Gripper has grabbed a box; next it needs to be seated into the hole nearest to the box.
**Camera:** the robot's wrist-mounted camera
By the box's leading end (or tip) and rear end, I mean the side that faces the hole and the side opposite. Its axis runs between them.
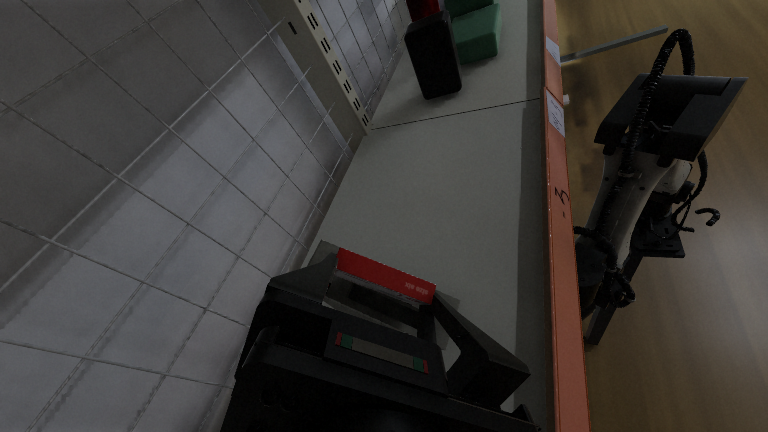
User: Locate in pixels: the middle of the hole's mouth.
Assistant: (390, 306)
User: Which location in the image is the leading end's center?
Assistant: (373, 280)
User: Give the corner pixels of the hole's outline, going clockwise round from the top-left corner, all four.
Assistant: (353, 279), (435, 316), (429, 334), (345, 296)
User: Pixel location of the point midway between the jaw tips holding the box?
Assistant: (380, 279)
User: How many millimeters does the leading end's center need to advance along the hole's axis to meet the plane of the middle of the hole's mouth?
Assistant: Can't tell exactly from nearly end-on: roughly 0 to 18 mm. A side view would help.
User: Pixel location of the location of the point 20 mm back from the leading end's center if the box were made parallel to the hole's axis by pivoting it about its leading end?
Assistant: (374, 276)
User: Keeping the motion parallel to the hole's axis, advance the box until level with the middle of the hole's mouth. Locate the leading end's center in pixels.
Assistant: (373, 281)
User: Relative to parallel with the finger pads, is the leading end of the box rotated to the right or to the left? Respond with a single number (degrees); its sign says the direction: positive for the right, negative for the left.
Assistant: 1.4
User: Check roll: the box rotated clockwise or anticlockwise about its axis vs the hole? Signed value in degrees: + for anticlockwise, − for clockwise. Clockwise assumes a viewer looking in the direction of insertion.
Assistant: 4.5
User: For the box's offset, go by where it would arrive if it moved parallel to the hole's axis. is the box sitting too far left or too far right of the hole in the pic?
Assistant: too far left
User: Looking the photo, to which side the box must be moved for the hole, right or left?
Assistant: Right
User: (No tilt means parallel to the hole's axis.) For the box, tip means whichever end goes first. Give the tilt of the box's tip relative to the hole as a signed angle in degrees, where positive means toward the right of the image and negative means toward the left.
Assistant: -9.9°
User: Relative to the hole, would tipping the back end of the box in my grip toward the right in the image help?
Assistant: No
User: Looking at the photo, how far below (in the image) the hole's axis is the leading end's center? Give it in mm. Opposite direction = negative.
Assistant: -18
